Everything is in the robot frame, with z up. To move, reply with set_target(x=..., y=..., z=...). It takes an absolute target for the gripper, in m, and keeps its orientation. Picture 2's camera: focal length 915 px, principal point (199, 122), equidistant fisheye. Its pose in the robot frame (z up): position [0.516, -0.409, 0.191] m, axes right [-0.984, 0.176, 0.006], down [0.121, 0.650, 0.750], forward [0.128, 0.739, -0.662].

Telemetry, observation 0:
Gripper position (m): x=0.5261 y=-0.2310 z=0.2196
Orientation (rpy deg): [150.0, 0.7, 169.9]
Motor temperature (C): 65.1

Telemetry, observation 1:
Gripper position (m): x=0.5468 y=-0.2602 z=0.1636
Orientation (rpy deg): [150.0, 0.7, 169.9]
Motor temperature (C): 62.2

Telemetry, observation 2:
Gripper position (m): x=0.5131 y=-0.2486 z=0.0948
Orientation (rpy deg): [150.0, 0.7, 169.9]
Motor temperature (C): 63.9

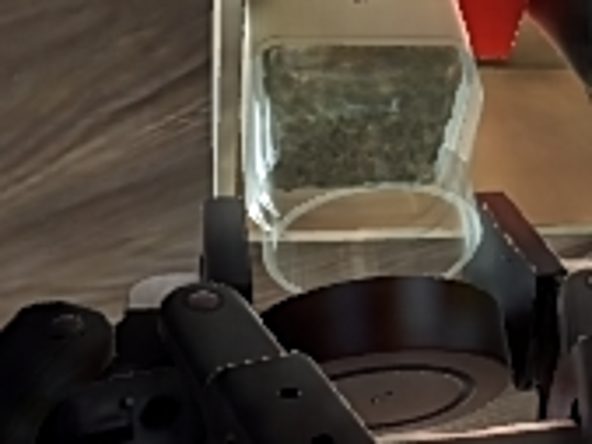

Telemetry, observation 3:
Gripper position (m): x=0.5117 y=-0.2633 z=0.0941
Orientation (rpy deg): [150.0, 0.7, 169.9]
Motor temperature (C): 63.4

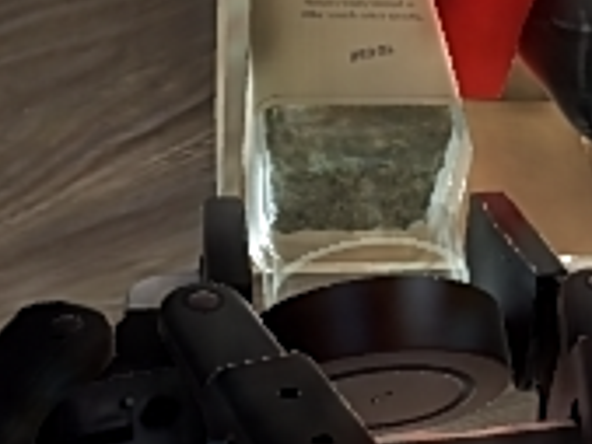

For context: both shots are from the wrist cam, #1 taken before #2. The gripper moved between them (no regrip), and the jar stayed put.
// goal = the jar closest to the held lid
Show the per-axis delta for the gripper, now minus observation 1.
x=-0.0351 y=-0.0031 z=-0.0695
